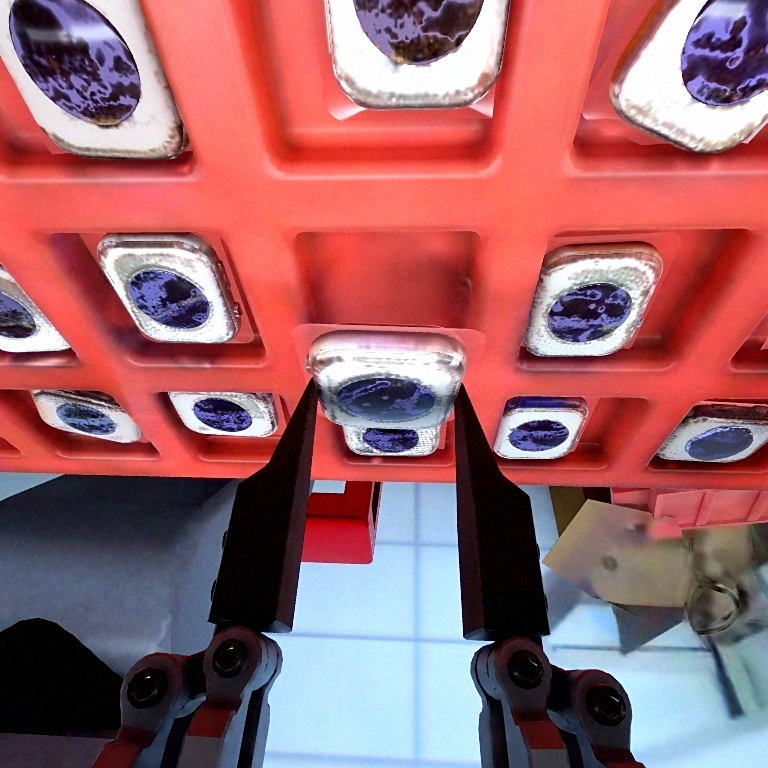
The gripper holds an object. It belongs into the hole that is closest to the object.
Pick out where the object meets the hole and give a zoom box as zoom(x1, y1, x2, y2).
zoom(200, 80, 570, 450)
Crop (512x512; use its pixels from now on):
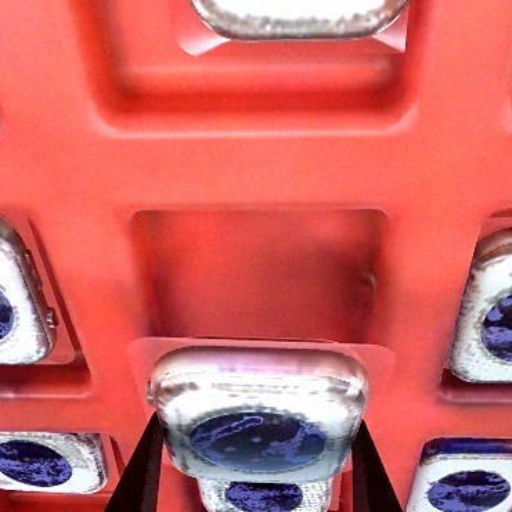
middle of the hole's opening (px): (261, 316)
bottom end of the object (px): (259, 399)
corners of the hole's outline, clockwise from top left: (113, 209), (402, 204), (373, 398), (160, 397)
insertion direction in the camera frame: [0.04, -0.78, 0.63]
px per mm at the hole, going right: 4.2
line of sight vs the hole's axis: 42°
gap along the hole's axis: 31 mm
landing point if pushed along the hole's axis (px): (264, 297)
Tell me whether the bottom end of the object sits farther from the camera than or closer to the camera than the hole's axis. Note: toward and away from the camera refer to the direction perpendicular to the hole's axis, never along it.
closer
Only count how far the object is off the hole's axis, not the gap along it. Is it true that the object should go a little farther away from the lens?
Yes
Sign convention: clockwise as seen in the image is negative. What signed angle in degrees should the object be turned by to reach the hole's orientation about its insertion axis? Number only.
4
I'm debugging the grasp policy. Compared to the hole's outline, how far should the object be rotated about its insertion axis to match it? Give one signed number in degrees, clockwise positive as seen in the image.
-4°
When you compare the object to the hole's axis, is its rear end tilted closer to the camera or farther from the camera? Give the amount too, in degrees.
farther, 11°
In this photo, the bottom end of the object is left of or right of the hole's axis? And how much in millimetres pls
right, 1 mm
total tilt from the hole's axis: 11°
